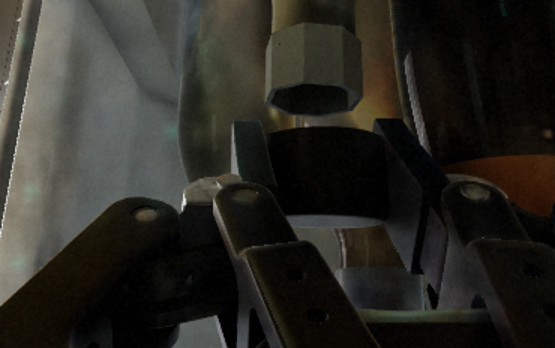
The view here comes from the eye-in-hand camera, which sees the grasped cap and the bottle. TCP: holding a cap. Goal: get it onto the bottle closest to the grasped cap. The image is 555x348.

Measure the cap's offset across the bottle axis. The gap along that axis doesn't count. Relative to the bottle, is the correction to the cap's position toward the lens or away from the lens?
Away from the lens
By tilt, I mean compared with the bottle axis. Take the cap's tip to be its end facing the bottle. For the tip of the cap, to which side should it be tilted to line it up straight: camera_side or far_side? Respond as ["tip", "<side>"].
["tip", "far_side"]
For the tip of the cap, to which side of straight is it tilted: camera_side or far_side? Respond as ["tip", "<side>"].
["tip", "camera_side"]
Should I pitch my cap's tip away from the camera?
Yes.
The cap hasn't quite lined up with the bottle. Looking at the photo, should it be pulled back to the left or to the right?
It should be pulled back to the left.
